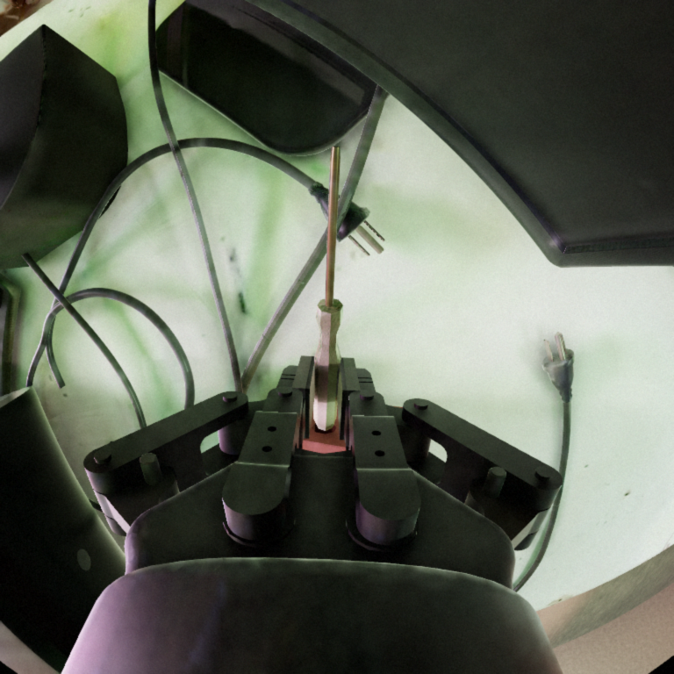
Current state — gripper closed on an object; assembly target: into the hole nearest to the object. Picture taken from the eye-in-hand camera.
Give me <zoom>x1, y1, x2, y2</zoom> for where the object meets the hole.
<zoom>260, 360, 390, 490</zoom>
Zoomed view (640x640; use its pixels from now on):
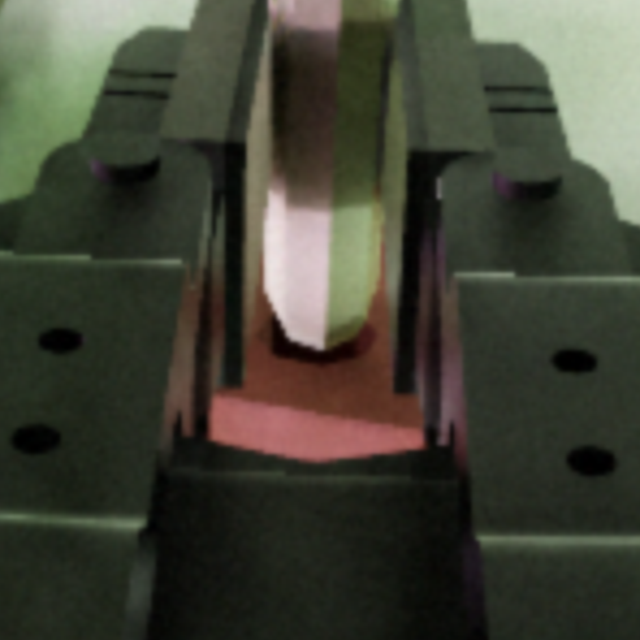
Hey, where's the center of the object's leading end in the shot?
(320, 309)
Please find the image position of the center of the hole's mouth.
(316, 335)
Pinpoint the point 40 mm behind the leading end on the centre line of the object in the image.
(327, 54)
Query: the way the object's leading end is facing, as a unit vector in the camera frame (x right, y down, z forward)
[-0.04, 0.76, 0.65]
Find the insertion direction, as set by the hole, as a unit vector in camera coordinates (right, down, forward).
[-0.03, 0.98, 0.21]
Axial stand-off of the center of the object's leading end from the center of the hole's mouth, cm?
0.31 cm
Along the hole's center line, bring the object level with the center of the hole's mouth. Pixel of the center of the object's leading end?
(320, 334)
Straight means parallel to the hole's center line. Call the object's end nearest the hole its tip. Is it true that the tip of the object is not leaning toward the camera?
Yes
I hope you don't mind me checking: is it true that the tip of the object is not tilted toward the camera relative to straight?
Yes
